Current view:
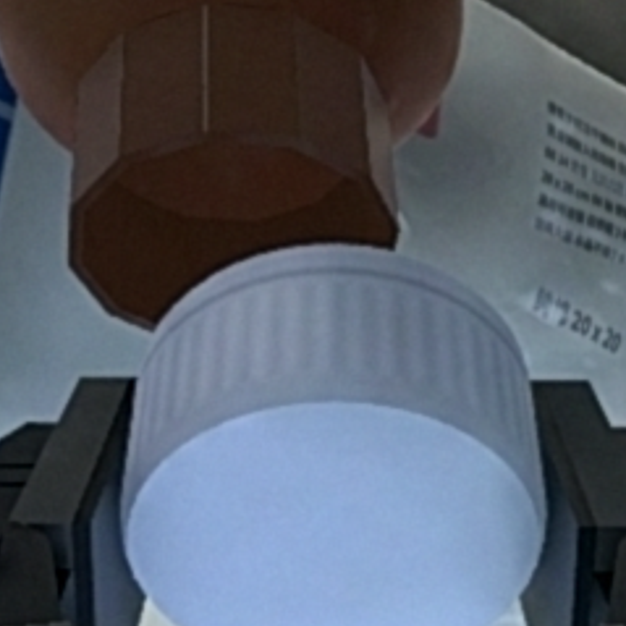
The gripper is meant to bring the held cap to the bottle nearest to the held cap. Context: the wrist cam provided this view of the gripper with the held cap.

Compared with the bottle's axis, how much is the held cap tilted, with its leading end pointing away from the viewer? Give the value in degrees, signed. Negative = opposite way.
11

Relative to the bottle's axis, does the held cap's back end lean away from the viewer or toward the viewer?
toward

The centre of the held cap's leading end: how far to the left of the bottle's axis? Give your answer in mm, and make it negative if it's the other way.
-9

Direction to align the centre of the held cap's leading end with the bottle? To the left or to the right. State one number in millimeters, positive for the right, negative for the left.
-9

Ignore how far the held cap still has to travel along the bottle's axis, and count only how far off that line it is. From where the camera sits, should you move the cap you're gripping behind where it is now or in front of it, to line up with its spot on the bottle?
In front

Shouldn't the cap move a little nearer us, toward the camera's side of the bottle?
Yes

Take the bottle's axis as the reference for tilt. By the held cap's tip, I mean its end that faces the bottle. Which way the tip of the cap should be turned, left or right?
It should be turned to the left.

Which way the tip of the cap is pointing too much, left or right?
It points too much to the right.
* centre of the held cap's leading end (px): (334, 389)
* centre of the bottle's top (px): (233, 248)
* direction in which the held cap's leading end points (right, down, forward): [-0.01, -0.66, 0.75]
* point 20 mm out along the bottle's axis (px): (235, 414)
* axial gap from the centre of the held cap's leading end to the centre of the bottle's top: 11 mm
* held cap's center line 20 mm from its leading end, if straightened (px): (345, 567)
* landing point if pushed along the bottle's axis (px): (328, 301)
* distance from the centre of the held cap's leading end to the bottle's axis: 13 mm
